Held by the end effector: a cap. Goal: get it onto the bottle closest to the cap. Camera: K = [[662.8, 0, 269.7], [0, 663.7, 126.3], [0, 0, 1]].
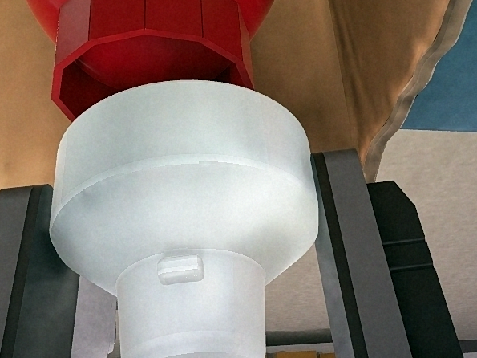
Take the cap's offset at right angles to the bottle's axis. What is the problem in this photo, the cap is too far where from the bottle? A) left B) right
B
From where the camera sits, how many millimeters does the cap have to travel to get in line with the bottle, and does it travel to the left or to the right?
5 mm, to the left
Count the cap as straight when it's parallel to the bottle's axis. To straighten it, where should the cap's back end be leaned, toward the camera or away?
It should be leaned away from the camera.
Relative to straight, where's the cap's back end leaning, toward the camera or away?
It's leaning toward the camera.
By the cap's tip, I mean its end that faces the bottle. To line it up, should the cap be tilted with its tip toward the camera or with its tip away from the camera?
Tilt it 6° with its tip toward the camera.
